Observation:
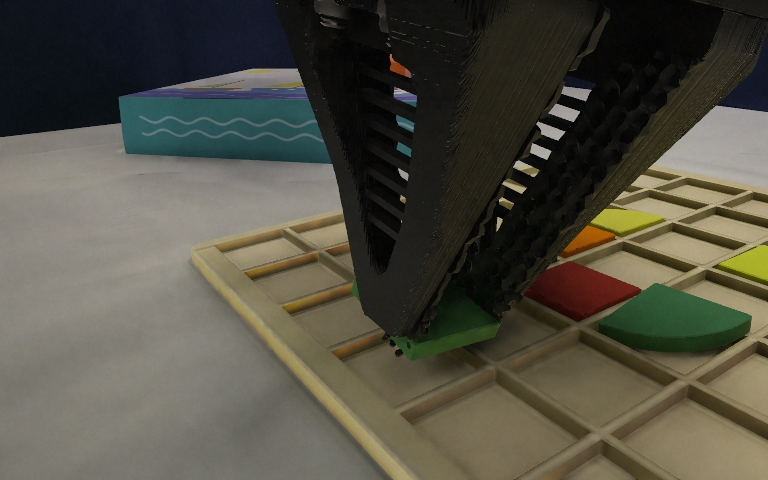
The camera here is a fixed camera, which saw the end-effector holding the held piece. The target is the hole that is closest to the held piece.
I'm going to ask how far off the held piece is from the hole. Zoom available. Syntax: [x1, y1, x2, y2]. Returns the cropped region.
[210, 120, 570, 480]
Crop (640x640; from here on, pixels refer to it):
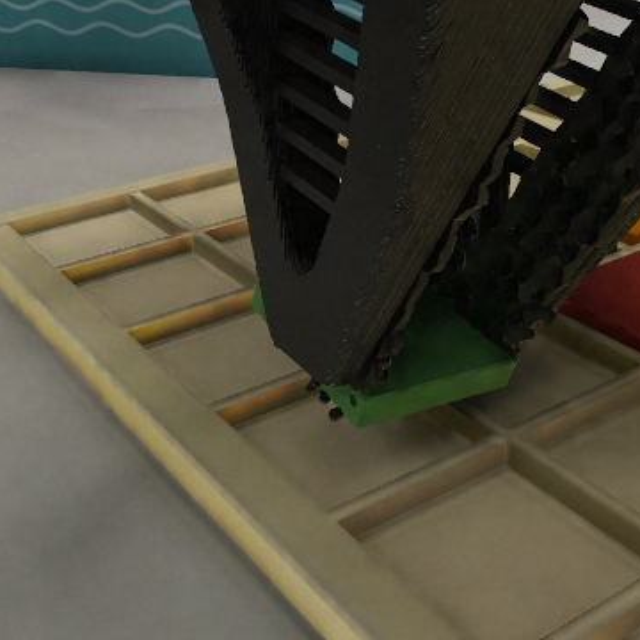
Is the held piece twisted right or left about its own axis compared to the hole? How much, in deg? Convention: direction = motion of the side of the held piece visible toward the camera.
0.6° right
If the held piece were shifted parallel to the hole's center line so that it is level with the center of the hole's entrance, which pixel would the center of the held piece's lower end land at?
[378, 410]
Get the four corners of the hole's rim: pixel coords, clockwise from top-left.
[212, 411], [370, 352], [496, 434], [323, 512]
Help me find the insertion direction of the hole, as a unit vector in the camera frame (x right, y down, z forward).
[0.04, 0.93, 0.37]
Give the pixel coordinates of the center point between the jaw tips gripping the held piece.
[392, 354]
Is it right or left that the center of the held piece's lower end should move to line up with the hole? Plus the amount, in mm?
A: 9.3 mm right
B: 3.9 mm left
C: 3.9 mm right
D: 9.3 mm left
B
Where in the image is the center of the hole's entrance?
[350, 422]
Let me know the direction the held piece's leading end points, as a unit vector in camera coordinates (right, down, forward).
[-0.23, 0.84, 0.49]
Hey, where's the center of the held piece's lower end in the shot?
[377, 345]
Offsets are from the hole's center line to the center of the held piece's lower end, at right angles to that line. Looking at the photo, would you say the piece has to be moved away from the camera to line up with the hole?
No
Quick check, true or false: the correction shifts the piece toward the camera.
True
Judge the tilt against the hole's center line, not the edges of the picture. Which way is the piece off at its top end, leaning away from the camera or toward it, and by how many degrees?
Toward the camera, 8.2°
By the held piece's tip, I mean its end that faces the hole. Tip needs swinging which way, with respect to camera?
Toward the camera.
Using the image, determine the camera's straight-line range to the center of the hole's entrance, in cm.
14.7 cm
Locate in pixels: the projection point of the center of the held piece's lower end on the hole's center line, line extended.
[348, 356]
